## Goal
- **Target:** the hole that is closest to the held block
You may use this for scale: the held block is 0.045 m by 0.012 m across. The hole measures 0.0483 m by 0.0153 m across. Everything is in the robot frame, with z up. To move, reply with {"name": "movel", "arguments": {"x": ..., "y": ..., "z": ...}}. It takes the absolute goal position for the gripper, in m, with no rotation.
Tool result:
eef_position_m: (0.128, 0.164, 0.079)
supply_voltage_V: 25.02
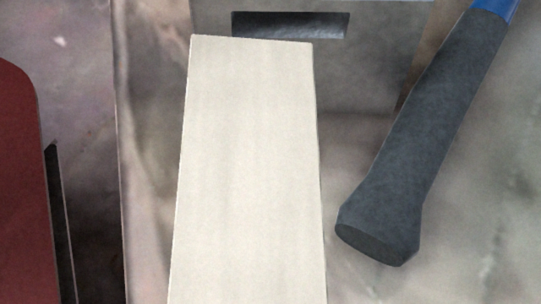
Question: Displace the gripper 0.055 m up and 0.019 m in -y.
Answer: {"name": "movel", "arguments": {"x": 0.128, "y": 0.145, "z": 0.134}}
